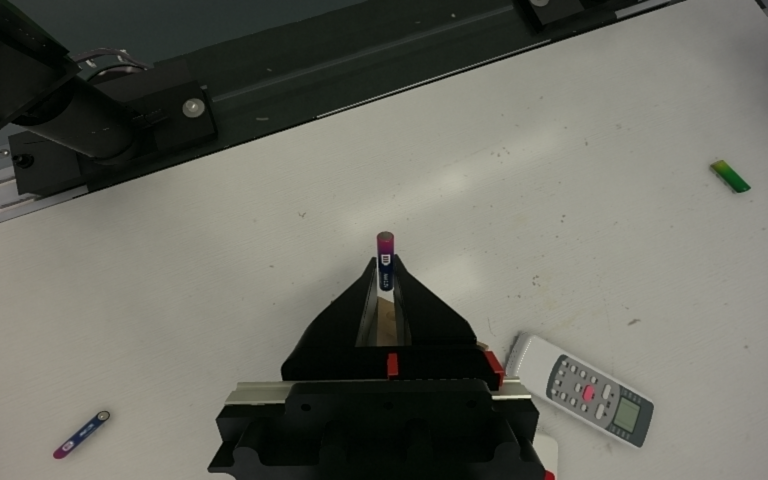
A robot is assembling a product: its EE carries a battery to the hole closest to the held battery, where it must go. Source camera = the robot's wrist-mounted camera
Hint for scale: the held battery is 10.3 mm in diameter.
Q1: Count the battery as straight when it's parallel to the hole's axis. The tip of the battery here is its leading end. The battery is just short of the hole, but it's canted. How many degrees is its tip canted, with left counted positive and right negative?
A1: -3.1°

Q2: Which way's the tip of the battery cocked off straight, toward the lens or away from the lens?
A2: Away

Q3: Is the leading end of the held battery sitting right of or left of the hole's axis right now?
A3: left

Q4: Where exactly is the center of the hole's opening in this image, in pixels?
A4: [395, 315]

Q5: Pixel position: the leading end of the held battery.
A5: [386, 287]

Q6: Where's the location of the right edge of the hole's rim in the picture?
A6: [405, 316]

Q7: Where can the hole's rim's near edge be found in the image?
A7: [395, 321]

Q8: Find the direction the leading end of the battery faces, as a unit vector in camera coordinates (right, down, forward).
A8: [0.02, 0.79, 0.62]

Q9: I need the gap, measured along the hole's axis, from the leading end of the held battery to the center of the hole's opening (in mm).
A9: 20.8

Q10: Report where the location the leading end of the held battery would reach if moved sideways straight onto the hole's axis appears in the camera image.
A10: [398, 288]

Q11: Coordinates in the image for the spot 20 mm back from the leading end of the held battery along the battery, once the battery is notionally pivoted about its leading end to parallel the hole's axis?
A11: [388, 259]
